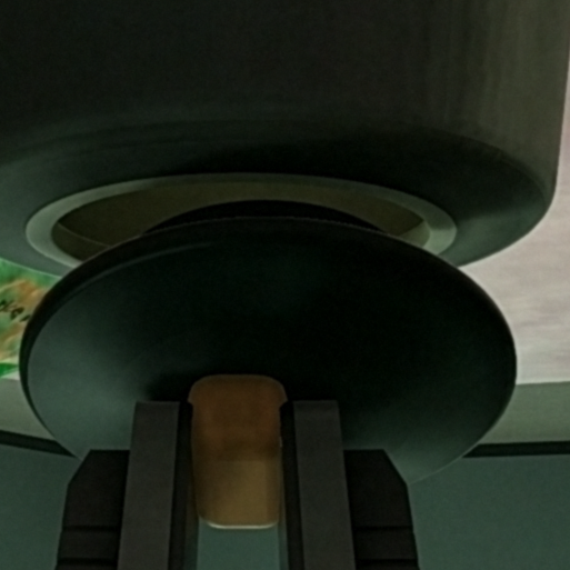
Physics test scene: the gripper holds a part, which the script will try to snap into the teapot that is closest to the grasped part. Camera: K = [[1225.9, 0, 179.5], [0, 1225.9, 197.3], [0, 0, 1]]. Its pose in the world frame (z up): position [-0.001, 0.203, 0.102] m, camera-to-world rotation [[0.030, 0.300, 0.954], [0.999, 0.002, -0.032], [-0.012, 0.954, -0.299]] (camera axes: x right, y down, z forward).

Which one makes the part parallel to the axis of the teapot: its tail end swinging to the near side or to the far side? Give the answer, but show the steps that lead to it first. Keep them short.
If it were straight, the part would be seen about 78° from end-on
It's seen about 53° from end-on
Its tail end leans 78 - 53 = 25° to the near side, so its leading end points to the far side
So: far side
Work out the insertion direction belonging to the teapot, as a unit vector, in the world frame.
[0.00, 0.00, -1.00]
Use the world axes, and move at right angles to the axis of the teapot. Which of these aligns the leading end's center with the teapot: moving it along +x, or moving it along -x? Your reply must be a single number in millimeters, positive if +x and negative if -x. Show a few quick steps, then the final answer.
Move right ≈ -3.3 mm, along [-0.03, 1.00, 0.00]
Move to the far side ≈ 9.9 mm, along [1.00, 0.03, 0.00]
x: -3.3 × -0.03 + 9.9 × 1.0 = 10.0 mm
So: +10.0
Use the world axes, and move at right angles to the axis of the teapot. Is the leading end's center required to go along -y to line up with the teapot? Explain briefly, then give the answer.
Move right ≈ -3.3 mm, along [-0.03, 1.00, 0.00]
Move to the far side ≈ 9.9 mm, along [1.00, 0.03, 0.00]
y: -3.3 × 1.0 + 9.9 × 0.03 = -3.0 mm
So: yes
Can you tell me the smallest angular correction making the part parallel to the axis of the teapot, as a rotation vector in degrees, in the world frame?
[-1, 24, 0]
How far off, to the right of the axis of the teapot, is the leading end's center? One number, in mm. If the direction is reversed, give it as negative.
+3.3
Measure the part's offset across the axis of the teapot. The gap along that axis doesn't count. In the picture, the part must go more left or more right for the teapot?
More left
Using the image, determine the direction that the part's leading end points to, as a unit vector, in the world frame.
[0.41, 0.02, -0.91]
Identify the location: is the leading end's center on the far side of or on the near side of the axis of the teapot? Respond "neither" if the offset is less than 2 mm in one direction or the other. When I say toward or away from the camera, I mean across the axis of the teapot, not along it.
near side
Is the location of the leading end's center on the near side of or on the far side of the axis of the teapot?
near side
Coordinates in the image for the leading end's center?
[264, 305]
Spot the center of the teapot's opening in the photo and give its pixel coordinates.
[239, 241]
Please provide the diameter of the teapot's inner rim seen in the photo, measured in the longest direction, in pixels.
375
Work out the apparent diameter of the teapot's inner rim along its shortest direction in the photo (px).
102
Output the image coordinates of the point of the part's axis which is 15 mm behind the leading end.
[264, 404]
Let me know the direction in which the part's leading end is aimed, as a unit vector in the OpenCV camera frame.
[0.04, -0.75, 0.66]
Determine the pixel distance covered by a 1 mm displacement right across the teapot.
7.1
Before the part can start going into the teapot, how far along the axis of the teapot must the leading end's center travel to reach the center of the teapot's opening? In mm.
11.4 mm
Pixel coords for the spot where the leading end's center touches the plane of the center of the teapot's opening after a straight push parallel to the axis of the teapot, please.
[263, 221]
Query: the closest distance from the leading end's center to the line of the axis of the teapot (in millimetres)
10.5
